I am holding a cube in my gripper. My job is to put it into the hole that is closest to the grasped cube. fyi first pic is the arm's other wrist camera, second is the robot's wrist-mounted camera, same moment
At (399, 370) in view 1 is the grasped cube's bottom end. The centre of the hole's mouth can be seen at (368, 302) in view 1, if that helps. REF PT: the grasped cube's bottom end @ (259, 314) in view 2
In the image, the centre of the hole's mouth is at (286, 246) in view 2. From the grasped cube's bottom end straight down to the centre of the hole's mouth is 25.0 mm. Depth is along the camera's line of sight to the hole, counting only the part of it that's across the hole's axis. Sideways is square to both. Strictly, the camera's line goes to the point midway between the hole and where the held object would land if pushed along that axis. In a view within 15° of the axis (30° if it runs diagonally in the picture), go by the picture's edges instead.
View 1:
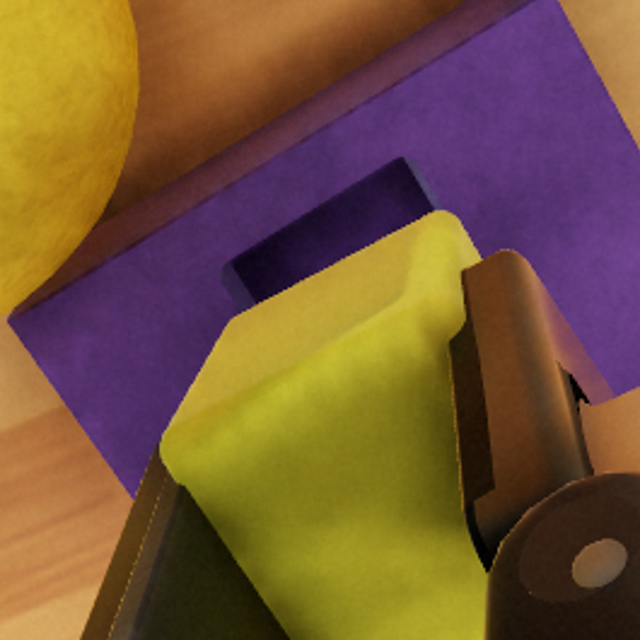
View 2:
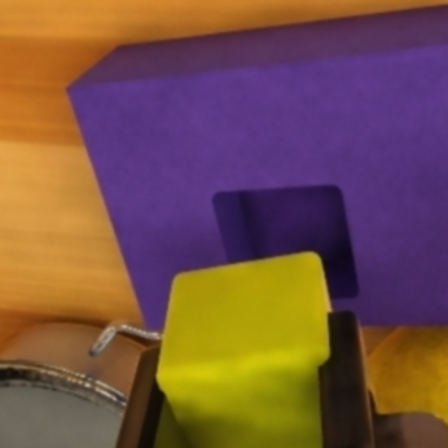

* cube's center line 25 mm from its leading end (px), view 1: (382, 493)
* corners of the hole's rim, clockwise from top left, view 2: (209, 192), (340, 183), (360, 298), (238, 301)

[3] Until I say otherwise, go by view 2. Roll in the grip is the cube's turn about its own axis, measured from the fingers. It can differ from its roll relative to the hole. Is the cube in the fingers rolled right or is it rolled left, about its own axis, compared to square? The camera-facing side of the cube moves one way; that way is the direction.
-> right
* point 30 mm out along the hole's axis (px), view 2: (253, 328)
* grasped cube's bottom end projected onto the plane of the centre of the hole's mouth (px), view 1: (367, 299)
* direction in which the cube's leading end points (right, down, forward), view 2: [-0.02, -0.52, 0.85]

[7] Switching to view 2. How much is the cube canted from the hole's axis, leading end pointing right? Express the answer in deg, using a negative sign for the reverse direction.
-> -13

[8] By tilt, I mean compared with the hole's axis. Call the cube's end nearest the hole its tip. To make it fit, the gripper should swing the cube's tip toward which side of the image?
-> Right
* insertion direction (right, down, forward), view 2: [0.22, -0.48, 0.85]

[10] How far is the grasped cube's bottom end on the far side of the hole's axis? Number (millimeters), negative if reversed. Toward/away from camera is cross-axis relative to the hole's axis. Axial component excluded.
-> 0
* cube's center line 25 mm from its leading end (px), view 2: (258, 407)
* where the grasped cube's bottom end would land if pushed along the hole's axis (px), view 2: (286, 247)
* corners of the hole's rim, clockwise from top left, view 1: (213, 270), (408, 150), (517, 333), (330, 449)
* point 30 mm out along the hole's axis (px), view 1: (409, 392)
